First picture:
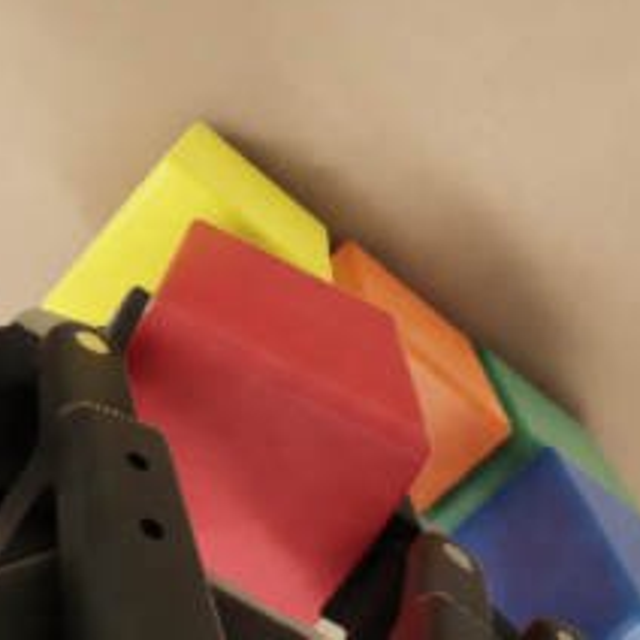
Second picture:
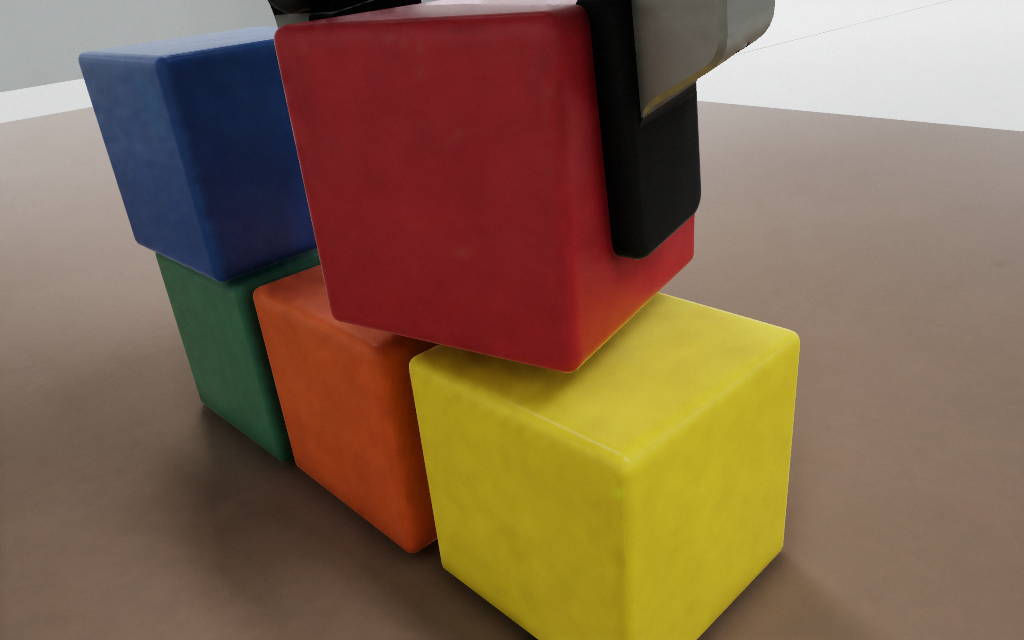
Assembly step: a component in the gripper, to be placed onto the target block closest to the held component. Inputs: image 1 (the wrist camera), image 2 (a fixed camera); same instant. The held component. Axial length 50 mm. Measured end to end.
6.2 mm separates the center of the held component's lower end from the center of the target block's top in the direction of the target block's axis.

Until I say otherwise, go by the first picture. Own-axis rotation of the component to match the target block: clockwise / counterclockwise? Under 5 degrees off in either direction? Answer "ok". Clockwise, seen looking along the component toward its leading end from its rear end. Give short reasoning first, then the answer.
Across its leading end, its midline runs from [147, 307] to [342, 401]
Matched to the target block, that would run from [160, 287] to [327, 419]
So it's rolled about 14° counterclockwise
=> clockwise
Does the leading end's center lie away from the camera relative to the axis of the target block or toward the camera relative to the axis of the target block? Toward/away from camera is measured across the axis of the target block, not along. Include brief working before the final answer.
The first picture: leading end at [246, 355], target block at [184, 301]
The second picture: leading end at [519, 291], target block at [601, 343]
Let g be the gap along the axis, d the offset away from the first picture's camera, and s the offset to the right in the first picture
s ≈ 16.7 mm
In the first picture it looks 6.1 mm out along the axis: 0.42 g + 0.9 d - 0.11 s = 6.1
In the second picture it looks 10.2 mm out along the axis: 0.88 g + 0.45 d + 0.13 s = 10.2
Solving: g = 6.1 mm, d = 6.0 mm
=> away
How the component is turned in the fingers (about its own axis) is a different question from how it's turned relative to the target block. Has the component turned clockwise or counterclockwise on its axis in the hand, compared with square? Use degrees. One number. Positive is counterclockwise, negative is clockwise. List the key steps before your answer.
Across its leading end, its midline runs from [147, 307] to [342, 401]
Square in the fingers, that would run from [152, 298] to [337, 409]
So it's rolled about 6° counterclockwise
=> 6
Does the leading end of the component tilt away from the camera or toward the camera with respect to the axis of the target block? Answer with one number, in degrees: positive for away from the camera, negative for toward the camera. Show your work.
If it were straight, the component would be seen about 28° from end-on
It's seen about 28° from end-on
Its rear end leans 28 - 28 = 0°
=> 0
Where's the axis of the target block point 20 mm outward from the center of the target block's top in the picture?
[169, 340]
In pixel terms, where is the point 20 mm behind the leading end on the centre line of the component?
[239, 403]
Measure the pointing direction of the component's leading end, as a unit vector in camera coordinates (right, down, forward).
[0.05, -0.27, 0.96]
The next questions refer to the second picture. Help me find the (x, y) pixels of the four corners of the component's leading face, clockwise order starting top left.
[329, 323], [485, 234], [696, 261], [573, 380]
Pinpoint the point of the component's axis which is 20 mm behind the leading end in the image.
[510, 186]
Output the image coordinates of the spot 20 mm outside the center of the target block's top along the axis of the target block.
[596, 235]
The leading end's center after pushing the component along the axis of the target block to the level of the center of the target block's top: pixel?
[522, 321]
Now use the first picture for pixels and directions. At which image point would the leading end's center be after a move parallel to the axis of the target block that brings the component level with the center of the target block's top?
[248, 342]
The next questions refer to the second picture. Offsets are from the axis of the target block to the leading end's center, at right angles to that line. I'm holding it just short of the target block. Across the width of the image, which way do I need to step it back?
To the right.
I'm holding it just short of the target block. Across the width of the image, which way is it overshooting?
To the left.
